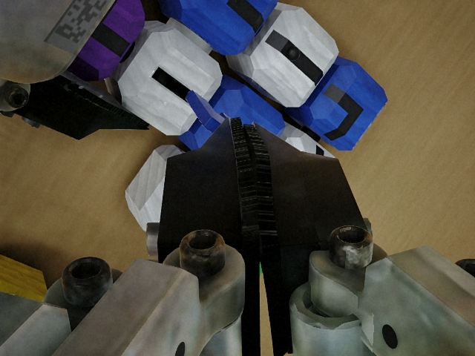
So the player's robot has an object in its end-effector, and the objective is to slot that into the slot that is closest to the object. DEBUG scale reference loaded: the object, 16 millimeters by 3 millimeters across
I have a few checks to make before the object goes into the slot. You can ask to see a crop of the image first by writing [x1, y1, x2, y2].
[100, 20, 230, 150]
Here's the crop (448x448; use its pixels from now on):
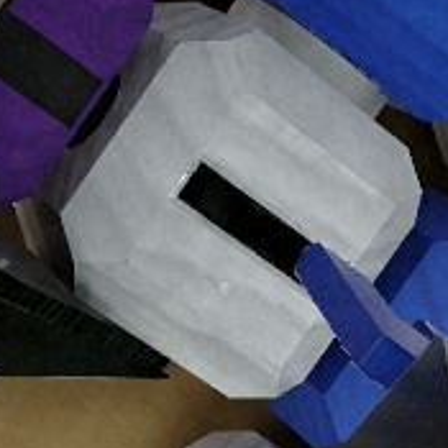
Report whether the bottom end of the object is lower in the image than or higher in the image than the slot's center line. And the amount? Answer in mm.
1.4 mm higher
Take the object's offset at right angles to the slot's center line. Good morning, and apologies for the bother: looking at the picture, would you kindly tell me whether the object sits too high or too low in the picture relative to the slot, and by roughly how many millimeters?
Too high, by 1.4 mm
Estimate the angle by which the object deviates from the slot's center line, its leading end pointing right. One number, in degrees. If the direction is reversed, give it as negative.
8.0
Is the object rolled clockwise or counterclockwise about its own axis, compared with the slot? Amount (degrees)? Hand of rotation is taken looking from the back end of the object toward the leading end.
0.0°
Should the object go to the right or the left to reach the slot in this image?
The right
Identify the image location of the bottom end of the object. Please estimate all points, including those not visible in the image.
[373, 300]
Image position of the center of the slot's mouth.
[262, 232]
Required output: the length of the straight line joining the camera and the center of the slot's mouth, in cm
17.8 cm
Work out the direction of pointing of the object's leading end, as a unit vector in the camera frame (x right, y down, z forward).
[-0.29, -0.45, 0.84]
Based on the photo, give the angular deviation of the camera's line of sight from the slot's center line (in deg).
23.8
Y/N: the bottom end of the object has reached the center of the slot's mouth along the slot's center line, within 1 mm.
no
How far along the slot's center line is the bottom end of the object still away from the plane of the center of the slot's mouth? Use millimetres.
27.7 mm
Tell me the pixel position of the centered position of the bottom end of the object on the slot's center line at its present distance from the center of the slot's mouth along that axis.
[382, 315]
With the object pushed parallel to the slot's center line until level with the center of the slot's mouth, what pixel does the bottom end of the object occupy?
[254, 218]
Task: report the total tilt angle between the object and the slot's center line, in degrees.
9.0
